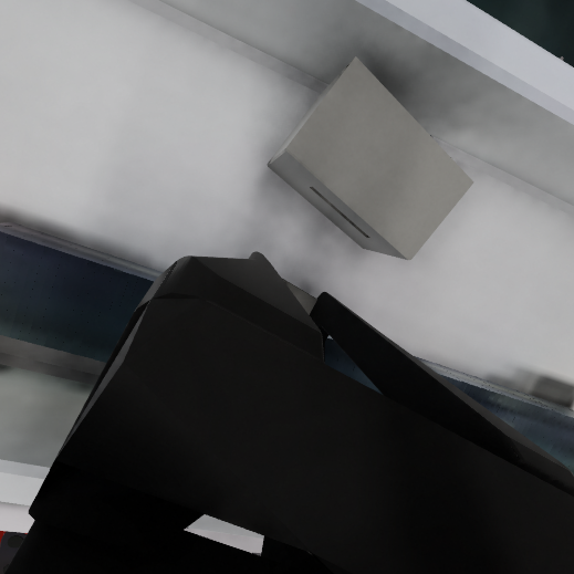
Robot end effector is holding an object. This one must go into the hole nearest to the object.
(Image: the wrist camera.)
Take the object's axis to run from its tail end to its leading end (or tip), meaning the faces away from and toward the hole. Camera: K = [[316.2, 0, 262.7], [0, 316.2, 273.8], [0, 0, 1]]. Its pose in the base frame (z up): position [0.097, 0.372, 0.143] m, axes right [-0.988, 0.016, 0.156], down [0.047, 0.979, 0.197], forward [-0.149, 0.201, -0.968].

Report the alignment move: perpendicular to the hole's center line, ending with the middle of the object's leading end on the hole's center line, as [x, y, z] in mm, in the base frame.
[0.4, -0.3, 2.5]

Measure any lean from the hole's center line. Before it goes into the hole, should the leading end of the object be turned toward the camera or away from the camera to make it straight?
toward

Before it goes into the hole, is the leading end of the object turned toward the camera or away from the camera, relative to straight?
away

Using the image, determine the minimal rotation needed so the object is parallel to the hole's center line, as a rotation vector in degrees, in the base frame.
[-7, 6, -5]

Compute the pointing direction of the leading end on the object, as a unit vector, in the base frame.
[-0.55, -0.82, -0.16]

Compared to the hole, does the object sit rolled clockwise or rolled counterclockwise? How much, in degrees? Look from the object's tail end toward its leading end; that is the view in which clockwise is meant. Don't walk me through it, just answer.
counterclockwise, 12.0°

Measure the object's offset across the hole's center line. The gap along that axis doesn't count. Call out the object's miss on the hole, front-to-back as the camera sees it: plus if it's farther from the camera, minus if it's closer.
+2.5 mm

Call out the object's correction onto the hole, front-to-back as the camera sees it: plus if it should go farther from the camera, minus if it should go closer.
-2.5 mm

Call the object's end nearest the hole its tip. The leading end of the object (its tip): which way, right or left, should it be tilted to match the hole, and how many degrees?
Right, 8.0°

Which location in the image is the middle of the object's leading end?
(286,280)

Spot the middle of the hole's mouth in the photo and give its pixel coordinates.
(340,212)

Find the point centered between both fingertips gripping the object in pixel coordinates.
(283,285)

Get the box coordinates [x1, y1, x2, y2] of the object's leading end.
[253, 261, 318, 299]

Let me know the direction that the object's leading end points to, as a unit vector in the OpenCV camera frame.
[0.50, -0.86, 0.07]

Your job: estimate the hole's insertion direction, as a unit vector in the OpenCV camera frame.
[0.61, -0.79, -0.06]

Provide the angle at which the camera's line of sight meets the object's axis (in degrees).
84.8°

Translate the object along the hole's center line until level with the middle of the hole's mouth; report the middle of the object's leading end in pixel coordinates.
(338,213)

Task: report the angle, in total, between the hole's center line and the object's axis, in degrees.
10.7°
